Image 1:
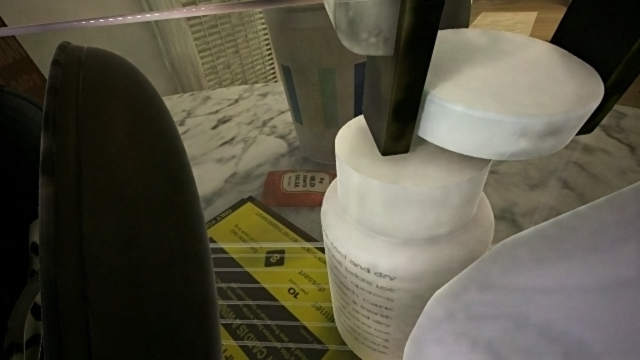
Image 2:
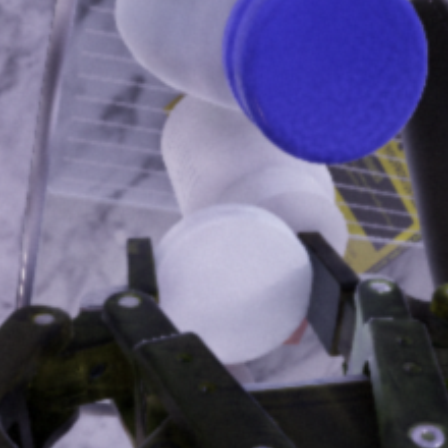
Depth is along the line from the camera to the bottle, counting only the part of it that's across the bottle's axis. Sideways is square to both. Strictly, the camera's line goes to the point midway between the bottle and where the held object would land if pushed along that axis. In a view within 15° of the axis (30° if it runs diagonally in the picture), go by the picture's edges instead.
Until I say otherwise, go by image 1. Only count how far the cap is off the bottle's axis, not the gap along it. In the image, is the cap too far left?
No
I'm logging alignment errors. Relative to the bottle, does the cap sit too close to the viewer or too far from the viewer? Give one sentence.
It sits too far from the viewer.
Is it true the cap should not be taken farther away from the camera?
Yes
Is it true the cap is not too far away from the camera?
No
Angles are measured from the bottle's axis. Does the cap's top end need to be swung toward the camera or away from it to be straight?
The top end needs to be swung away from the camera.
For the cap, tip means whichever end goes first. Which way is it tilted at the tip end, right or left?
left
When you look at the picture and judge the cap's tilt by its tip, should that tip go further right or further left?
The tip should go further right.
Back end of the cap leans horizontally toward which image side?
Right
